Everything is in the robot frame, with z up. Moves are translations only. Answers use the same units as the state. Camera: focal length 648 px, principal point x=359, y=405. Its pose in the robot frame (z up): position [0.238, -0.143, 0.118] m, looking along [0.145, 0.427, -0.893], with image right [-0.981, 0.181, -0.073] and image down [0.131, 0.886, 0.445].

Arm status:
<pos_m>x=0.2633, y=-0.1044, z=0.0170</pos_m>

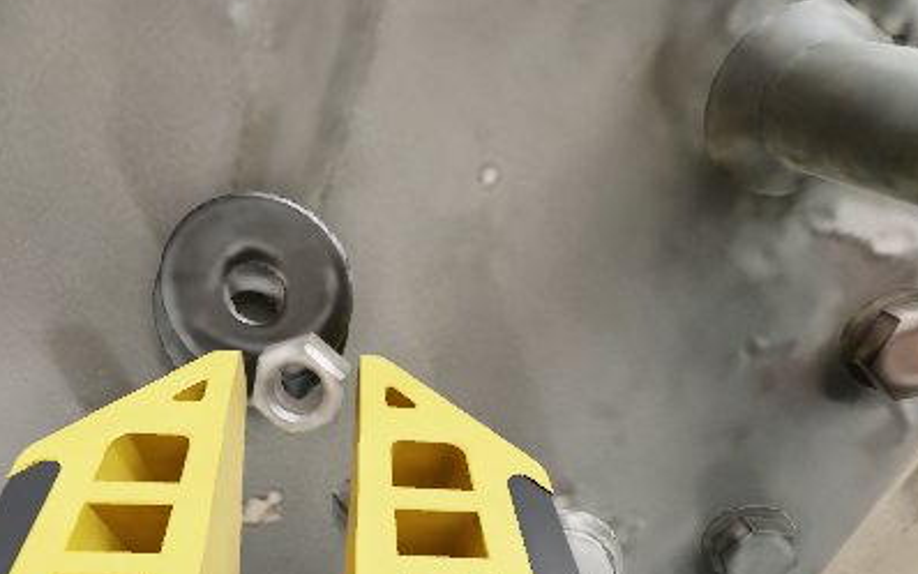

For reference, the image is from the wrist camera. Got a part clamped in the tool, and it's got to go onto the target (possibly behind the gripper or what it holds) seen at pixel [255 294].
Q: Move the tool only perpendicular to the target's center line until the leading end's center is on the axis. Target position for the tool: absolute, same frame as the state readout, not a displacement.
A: x=0.2775, y=-0.1130, z=0.0170
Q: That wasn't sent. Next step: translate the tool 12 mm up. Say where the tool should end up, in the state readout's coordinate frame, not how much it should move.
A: x=0.2633, y=-0.1044, z=0.0290
